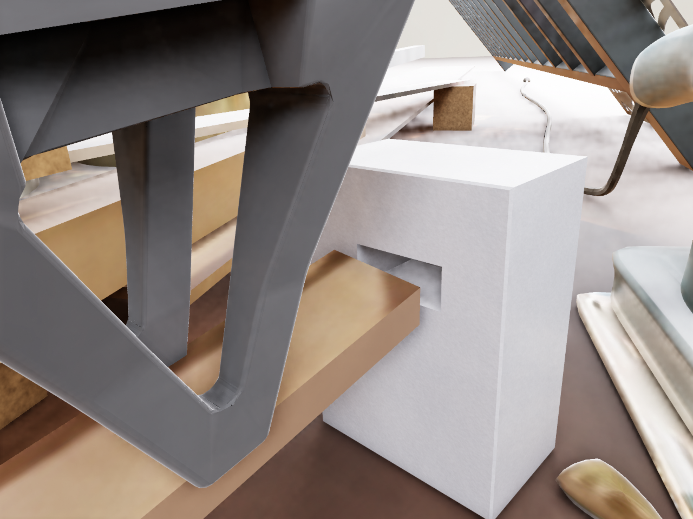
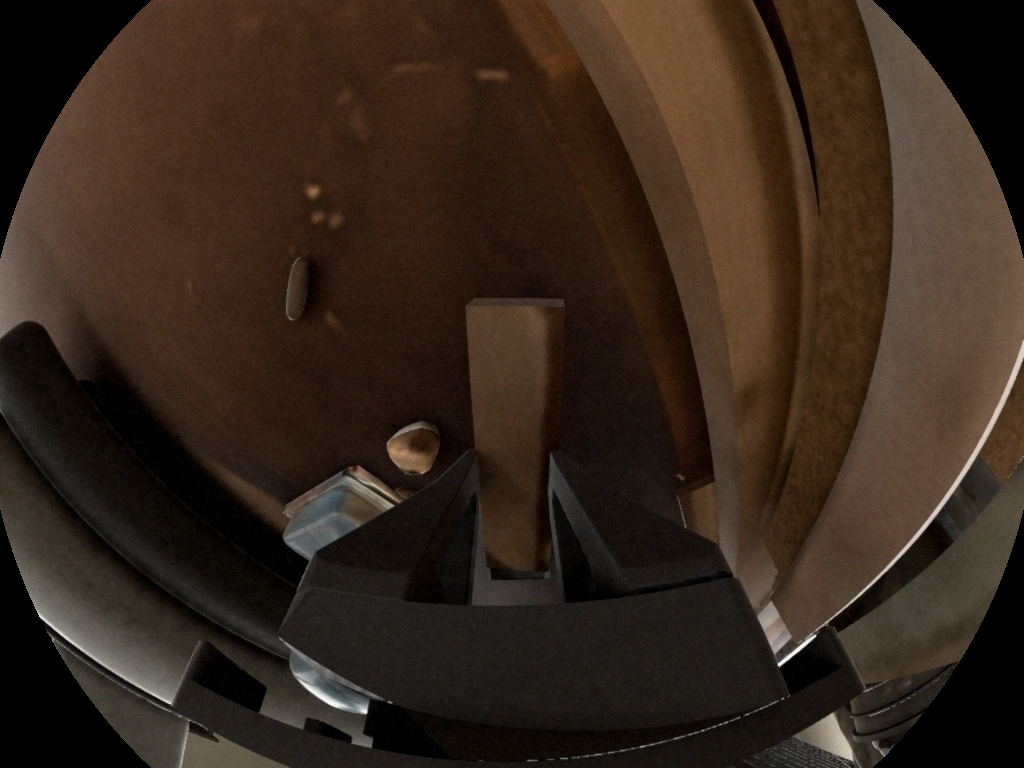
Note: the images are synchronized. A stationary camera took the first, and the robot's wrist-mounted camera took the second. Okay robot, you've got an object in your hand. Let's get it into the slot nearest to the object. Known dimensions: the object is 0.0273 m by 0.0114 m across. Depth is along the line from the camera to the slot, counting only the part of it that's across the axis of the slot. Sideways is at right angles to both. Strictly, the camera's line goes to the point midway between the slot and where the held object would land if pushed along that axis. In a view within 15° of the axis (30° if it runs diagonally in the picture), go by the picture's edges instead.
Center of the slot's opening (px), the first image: (396, 276)
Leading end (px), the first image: (375, 285)
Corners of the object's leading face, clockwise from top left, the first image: (334, 249), (420, 287), (419, 324), (337, 284)
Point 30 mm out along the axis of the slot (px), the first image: (313, 317)
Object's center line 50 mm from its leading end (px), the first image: (215, 406)
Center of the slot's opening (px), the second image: (519, 568)
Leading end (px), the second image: (518, 560)
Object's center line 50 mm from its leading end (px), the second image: (518, 475)
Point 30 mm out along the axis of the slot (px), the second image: (520, 535)
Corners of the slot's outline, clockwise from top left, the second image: (488, 557), (548, 555), (550, 578), (488, 580)
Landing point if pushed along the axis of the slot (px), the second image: (518, 568)
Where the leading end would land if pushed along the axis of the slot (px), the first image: (397, 274)

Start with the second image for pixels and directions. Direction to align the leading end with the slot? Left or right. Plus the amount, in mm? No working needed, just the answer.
0 mm

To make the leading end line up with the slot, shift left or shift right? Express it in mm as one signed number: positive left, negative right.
0

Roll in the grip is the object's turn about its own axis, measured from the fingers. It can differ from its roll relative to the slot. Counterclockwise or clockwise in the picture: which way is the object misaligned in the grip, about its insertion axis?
clockwise

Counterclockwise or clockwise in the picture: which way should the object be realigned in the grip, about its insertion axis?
counterclockwise

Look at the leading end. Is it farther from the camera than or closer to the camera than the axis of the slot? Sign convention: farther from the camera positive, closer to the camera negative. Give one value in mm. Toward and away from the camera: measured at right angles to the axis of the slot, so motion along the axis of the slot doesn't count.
-1

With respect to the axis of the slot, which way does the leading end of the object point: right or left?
Right

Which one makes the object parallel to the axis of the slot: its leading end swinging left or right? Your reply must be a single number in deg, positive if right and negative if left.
-2

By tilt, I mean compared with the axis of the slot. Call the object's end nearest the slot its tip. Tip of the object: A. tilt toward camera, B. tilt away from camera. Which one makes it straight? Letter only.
B

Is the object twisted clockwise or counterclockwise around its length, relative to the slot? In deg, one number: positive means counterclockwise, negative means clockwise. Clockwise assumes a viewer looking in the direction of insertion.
-8

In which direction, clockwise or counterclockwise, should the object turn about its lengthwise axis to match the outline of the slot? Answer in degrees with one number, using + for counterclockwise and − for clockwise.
8

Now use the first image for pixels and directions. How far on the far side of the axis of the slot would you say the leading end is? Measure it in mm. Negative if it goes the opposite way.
-1
